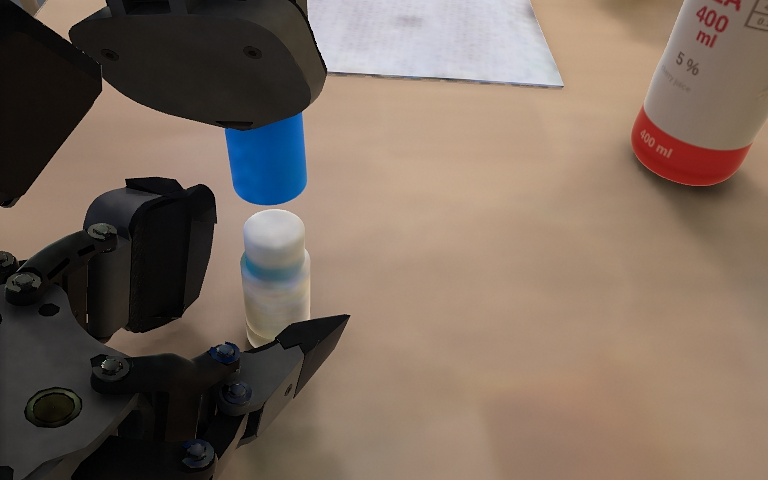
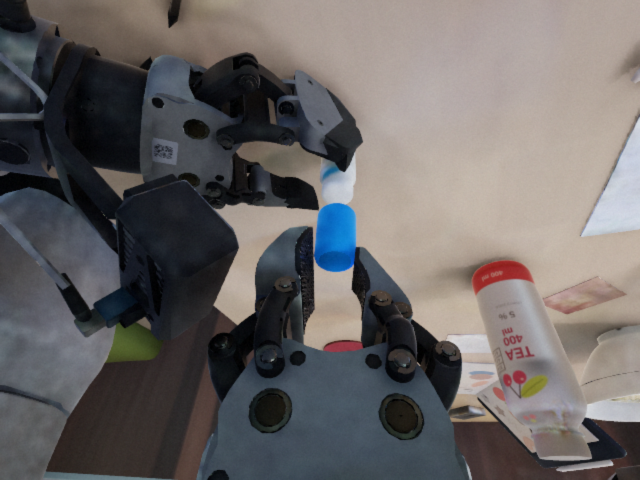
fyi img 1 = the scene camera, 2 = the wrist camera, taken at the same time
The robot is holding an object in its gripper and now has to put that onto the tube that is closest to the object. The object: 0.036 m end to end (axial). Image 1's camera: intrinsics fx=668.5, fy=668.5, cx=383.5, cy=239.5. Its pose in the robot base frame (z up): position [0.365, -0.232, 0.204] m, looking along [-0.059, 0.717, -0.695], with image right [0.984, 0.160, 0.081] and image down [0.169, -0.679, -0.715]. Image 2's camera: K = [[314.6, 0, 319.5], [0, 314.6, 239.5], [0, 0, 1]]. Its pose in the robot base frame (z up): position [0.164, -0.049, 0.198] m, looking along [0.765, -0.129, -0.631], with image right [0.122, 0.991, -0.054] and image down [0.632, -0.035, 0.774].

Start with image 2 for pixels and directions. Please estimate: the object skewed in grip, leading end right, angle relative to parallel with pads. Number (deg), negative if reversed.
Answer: 1
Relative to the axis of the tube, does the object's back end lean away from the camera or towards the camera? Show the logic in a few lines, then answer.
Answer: If it were straight, the object would be seen about 47° from end-on
It's seen about 44° from end-on
Its back end leans 47 - 44 = 3° towards the camera, so its leading end points away from the camera
=> Towards
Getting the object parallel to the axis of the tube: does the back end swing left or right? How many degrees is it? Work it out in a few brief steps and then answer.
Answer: Leading end at [336, 217]
30 mm back along its center line: [335, 253]
If it were straight, that would be at [335, 255]
The difference has a component of 0.5 px left
At about 1.73 px/mm, that's 0.5 / 1.73 = 0.3 mm
Its back end leans asin(0.3 / 30) = 1° that way, so its leading end points right
=> Right, 1 degree
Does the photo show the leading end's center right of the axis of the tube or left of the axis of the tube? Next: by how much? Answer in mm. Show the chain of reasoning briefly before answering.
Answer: Leading end at [336, 217], tube at [337, 195]
Gap along the axis ≈ 20.9 mm
Pushed straight on, it lands at [337, 195]
Its miss has a component of 0.2 px right
Scale that way ≈ 1.47 px/mm
Offset = 0.2 / 1.47 = 0.1 mm
=> Right, 0.1 mm
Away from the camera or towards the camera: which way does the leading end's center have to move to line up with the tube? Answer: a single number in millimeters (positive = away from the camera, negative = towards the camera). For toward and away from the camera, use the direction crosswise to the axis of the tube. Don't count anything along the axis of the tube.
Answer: 0.6
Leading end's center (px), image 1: [270, 181]
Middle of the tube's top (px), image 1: [273, 227]
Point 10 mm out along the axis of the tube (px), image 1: [273, 206]
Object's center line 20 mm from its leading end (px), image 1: [264, 132]
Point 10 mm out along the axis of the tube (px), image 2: [336, 206]
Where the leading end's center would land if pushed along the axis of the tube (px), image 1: [272, 226]
